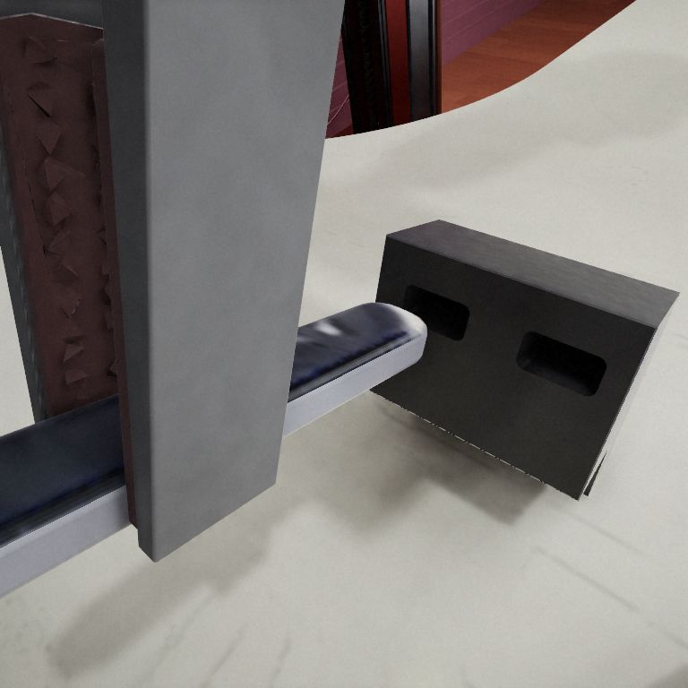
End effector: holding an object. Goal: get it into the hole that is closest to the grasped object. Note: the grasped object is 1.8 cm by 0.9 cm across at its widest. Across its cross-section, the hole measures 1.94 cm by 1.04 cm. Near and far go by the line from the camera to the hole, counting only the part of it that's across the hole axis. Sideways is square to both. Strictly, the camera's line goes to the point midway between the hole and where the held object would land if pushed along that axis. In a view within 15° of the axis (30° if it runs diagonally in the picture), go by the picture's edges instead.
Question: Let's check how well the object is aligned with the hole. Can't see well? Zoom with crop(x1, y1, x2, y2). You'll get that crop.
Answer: crop(200, 150, 510, 460)
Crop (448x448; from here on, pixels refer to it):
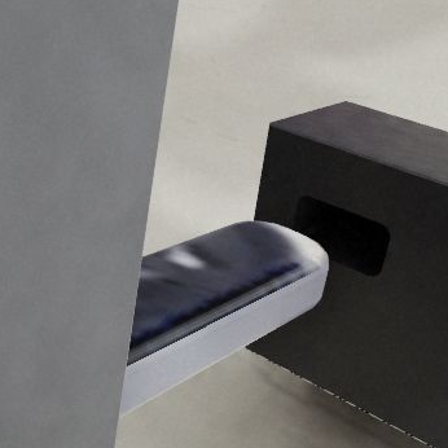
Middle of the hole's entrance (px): (338, 235)
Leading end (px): (295, 254)
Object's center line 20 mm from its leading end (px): (219, 289)
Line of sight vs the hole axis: 33°
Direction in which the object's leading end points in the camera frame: [0.63, -0.28, 0.73]
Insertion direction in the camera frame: [0.62, -0.31, 0.72]
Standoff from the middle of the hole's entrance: 18.4 mm
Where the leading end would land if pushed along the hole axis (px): (349, 225)
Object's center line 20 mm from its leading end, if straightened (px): (221, 293)
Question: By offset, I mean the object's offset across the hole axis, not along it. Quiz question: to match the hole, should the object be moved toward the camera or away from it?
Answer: Away from it
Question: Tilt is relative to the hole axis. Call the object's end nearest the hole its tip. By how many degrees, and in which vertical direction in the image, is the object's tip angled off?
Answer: 2° down
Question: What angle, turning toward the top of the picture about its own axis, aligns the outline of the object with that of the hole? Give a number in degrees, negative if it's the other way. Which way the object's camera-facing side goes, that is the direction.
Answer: 1
